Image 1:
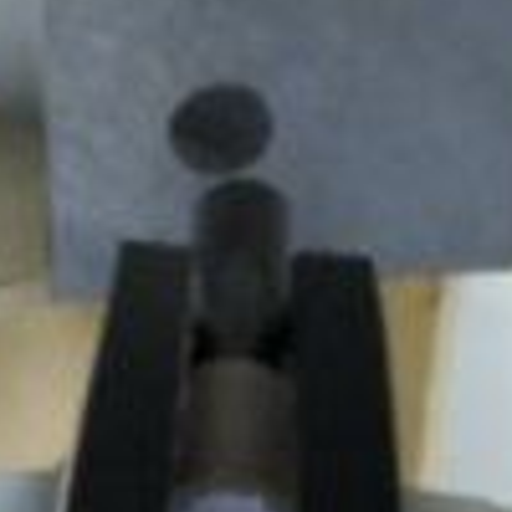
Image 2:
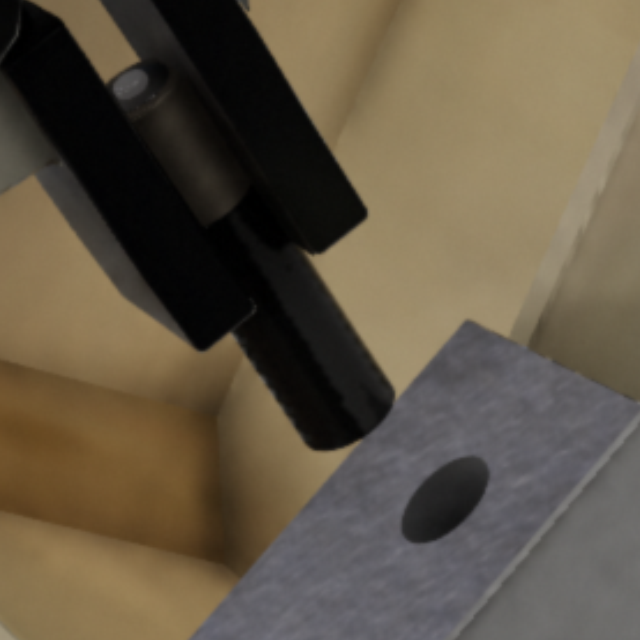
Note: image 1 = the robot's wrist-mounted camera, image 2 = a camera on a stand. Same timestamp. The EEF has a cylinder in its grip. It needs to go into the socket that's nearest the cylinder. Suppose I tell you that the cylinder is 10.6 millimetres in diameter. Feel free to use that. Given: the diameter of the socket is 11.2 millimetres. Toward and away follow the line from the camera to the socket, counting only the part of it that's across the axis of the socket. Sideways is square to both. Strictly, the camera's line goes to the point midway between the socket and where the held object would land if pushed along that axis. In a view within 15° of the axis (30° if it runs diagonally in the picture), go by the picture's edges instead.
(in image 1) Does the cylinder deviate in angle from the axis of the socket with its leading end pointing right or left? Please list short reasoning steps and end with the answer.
Leading end at (241, 223)
30 mm back along its center line: (232, 415)
If it were straight, that would be at (295, 427)
The difference has a component of 57.7 px left
At about 12.23 px/mm, that's 57.7 / 12.23 = 4.7 mm
Its back end leans asin(4.7 / 30) = 9° that way, so its leading end points right
Answer: Right

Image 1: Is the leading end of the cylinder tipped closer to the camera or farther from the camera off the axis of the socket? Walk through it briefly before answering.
If it were straight, the cylinder would be seen about 35° from end-on
It's seen about 31° from end-on
Its back end leans 35 - 31 = 4° closer to the camera, so its leading end points farther from the camera
Answer: Farther

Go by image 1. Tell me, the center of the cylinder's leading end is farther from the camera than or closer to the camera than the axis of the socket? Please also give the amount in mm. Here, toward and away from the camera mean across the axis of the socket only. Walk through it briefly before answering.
Image 1: leading end at (241, 223), socket at (221, 130)
Image 2: leading end at (350, 416), socket at (445, 499)
Let g be the gap along the axis, d the offset away from image 1's camera, and s the offset to the right in image 1
s ≈ -0.4 mm
In image 1 it looks 9.4 mm out along the axis: 0.52 g + 0.85 d = 9.4
In image 2 it looks 12.7 mm out along the axis: 0.86 g + 0.47 d - 0.19 s = 12.7
Solving: g = 13.0 mm, d = 3.1 mm
Answer: Farther, 3.1 mm
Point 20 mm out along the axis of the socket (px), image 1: (250, 237)
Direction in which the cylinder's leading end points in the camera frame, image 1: [0.02, -0.39, 0.92]
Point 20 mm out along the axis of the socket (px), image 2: (321, 377)
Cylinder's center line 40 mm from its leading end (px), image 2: (151, 116)
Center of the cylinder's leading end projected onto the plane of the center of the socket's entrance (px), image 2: (428, 494)
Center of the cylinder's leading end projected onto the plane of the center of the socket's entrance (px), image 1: (223, 156)

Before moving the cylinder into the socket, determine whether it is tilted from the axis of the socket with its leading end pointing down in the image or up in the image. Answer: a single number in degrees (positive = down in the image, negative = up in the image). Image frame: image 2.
10

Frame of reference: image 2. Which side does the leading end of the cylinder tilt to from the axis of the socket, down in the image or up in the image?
Down
